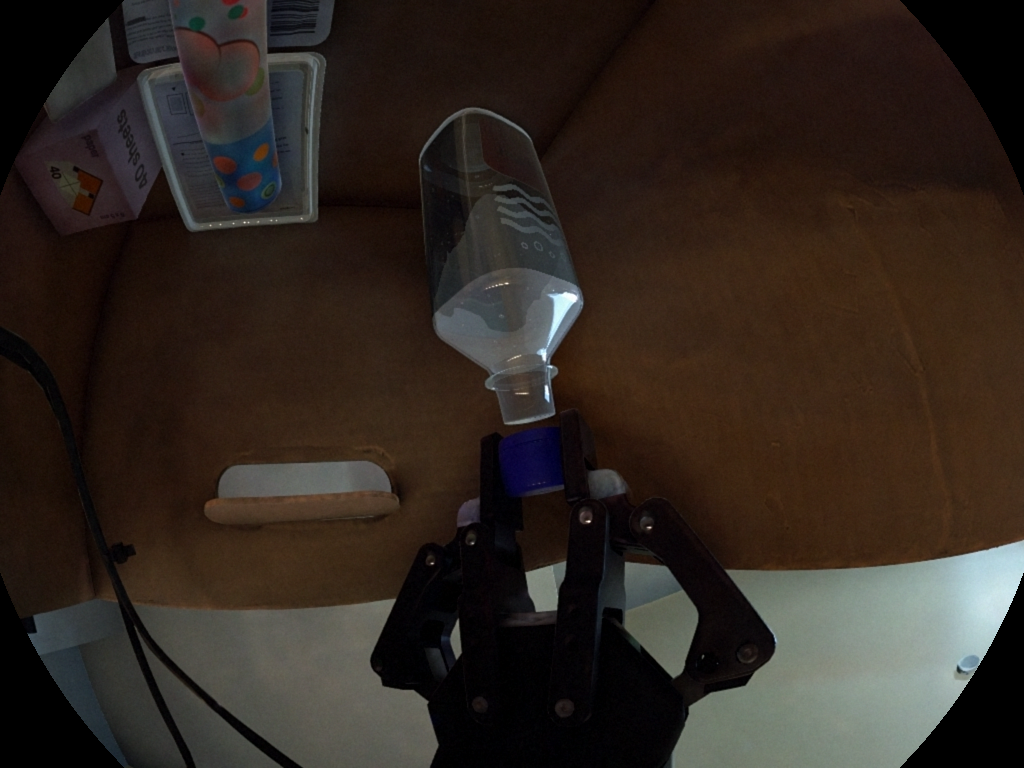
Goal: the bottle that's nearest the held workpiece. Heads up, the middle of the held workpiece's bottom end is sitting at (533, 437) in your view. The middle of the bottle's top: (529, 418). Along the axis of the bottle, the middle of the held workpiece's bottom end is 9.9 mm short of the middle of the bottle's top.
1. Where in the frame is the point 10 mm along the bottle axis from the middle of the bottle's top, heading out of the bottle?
(534, 440)
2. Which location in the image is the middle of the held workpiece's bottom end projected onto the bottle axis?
(534, 440)
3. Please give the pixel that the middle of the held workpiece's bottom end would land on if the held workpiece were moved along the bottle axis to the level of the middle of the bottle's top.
(528, 413)
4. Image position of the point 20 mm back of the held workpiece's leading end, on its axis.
(543, 486)
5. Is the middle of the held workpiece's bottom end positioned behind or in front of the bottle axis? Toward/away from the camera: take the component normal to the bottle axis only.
In front
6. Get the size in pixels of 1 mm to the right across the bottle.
2.3
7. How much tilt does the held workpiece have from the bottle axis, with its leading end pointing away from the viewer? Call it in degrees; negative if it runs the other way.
7
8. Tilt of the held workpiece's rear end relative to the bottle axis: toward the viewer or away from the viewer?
Toward
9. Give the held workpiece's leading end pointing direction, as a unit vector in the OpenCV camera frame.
[-0.17, -0.91, 0.37]
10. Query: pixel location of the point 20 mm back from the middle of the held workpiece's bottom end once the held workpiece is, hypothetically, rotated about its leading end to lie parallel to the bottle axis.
(543, 486)
